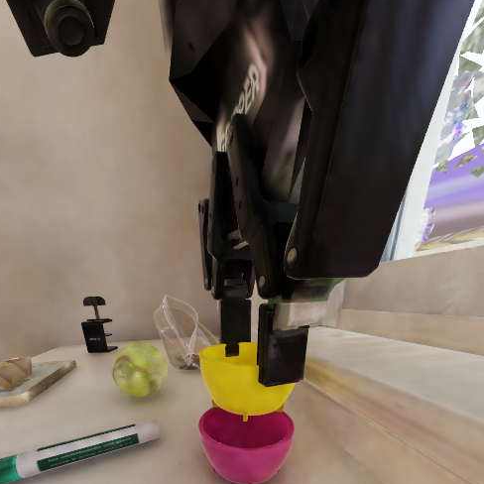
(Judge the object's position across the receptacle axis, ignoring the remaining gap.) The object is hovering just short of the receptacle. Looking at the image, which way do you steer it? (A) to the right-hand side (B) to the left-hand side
B

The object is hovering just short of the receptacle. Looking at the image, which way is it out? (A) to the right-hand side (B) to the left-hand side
A

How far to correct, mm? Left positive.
1.3 mm

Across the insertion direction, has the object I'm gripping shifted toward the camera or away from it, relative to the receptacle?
It has shifted away from the camera.

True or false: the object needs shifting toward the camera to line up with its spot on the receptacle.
True
